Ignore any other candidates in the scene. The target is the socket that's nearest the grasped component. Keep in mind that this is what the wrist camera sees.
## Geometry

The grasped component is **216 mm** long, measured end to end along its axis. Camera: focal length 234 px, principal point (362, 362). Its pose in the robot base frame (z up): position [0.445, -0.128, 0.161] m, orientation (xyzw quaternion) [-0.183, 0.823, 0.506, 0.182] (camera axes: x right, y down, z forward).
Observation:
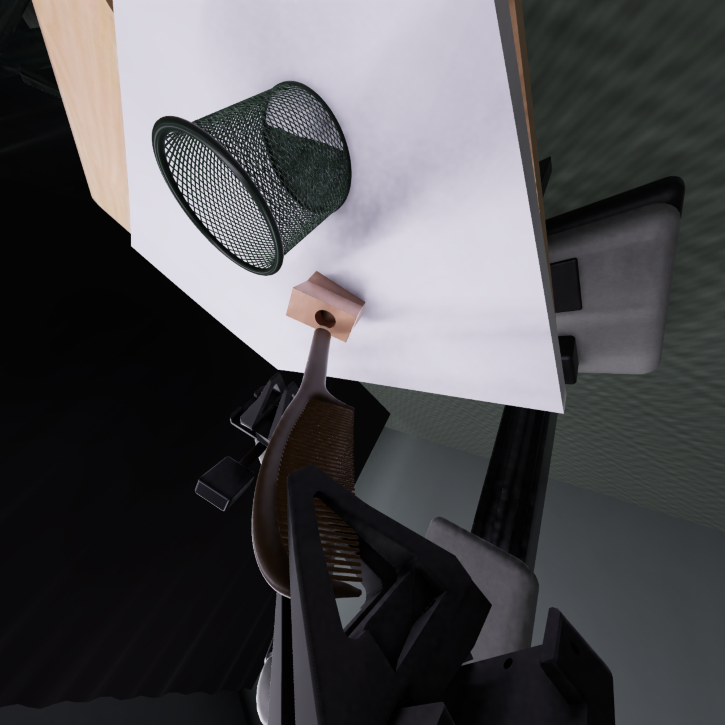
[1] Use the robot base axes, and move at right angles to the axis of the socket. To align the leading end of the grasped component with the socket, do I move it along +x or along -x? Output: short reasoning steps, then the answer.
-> Move right ≈ -0.5 mm, along [-0.91, -0.20, -0.37]
Move down in the image ≈ -9.4 mm, along [-0.37, 0.80, 0.47]
x: -0.5 × -0.91 + -9.4 × -0.37 = 3.9 mm
Answer: +x
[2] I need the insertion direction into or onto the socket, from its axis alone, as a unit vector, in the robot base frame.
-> [0.20, 0.57, -0.80]
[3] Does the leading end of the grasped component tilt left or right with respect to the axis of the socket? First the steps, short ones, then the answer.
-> Leading end at (323, 330)
50 mm back along its center line: (319, 353)
If it were straight, that would be at (307, 349)
The difference has a component of 10.3 px right
At about 1.03 px/mm, that's 10.3 / 1.03 = 10.0 mm
Its rear end leans asin(10.0 / 50) = 12° that way, so its leading end points left
Answer: Left
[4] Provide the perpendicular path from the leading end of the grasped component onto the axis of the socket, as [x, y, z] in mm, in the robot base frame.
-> [3.9, -7.4, -4.3]
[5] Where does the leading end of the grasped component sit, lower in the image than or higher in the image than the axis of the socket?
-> Lower
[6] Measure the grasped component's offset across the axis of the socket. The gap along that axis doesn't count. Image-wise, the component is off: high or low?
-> Low
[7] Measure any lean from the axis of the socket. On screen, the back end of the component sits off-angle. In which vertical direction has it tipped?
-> Down
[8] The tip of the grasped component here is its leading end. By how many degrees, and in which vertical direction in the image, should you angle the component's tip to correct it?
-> 5° down
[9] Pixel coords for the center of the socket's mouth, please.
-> (325, 319)
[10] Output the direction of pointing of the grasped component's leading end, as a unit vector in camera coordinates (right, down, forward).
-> [-0.06, -0.55, 0.84]
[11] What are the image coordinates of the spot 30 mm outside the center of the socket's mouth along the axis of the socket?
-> (317, 328)
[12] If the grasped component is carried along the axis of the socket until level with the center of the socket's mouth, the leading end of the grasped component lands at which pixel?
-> (326, 327)
